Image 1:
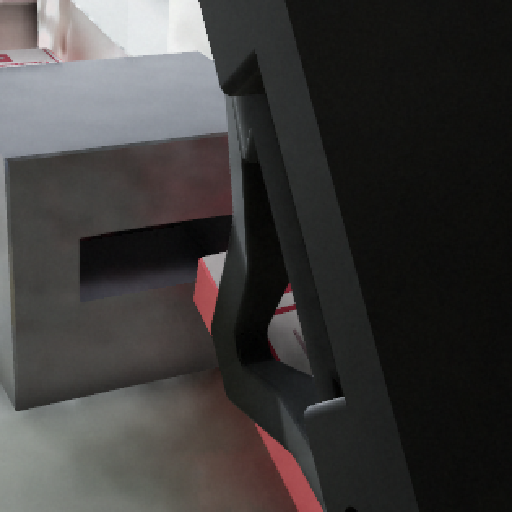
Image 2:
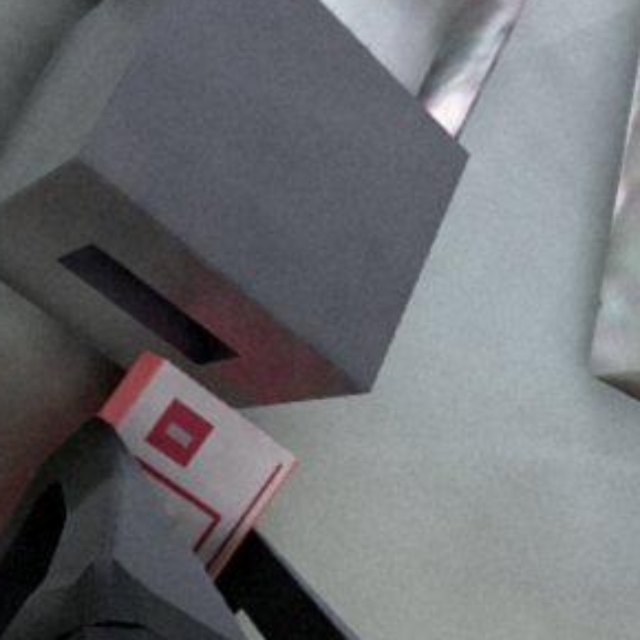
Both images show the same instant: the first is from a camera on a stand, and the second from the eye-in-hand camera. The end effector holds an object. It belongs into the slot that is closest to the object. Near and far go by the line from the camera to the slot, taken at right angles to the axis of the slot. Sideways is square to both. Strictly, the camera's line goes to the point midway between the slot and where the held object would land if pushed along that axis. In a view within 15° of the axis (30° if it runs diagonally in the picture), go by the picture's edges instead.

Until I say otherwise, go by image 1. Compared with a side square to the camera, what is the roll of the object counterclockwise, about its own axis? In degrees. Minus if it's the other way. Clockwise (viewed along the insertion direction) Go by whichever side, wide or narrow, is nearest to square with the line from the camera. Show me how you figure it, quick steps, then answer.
Across its leading end, its midline runs from (195, 279) to (338, 243)
Square to the camera, that would run from (200, 299) to (337, 221)
So it's rolled about 27° clockwise
So: -27
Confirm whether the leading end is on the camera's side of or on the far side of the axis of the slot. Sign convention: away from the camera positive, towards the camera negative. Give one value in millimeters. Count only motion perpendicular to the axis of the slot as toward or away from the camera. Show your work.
Image 1: leading end at (268, 260), slot at (158, 257)
Image 2: leading end at (222, 404), slot at (149, 308)
Let g be the gap along the axis, d the offset away from image 1's camera, and s the offset downward in image 1
s ≈ -13.9 mm
In image 1 it looks 14.7 mm out along the axis: 0.59 g + 0.8 d + 0.05 s = 14.7
In image 2 it looks 8.6 mm out along the axis: 0.92 g + 0.37 d + 0.14 s = 8.6
Solving: g = 5.3 mm, d = 15.3 mm
So: +15.3
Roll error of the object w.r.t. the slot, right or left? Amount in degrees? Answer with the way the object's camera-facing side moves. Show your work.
Across its leading end, its midline runs from (195, 279) to (338, 243)
Matched to the slot, that would run from (196, 272) to (335, 249)
So it's rolled about 7° left
So: 7° left
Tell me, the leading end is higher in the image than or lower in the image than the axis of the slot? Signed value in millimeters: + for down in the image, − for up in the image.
-13.9
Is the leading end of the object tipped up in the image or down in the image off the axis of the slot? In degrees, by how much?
14° up
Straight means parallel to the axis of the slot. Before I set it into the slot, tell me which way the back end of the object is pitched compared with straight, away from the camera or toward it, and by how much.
Away from the camera by 14°
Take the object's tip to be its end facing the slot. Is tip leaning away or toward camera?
toward
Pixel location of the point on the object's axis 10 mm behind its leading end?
(290, 299)
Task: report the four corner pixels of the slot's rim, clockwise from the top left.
(79, 237), (235, 212), (230, 275), (79, 302)
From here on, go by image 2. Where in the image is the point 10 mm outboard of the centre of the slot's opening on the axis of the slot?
(122, 360)
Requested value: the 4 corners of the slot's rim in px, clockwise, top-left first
(54, 259), (93, 242), (242, 356), (197, 365)
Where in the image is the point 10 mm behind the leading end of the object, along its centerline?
(188, 452)
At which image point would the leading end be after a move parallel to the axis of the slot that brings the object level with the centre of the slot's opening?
(234, 378)
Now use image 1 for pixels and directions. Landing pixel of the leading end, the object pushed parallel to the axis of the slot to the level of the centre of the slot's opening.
(255, 249)
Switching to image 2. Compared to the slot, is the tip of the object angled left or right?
Right.
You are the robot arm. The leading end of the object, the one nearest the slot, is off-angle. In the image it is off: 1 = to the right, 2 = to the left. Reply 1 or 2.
1
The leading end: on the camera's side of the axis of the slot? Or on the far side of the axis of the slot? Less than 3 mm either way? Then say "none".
far side
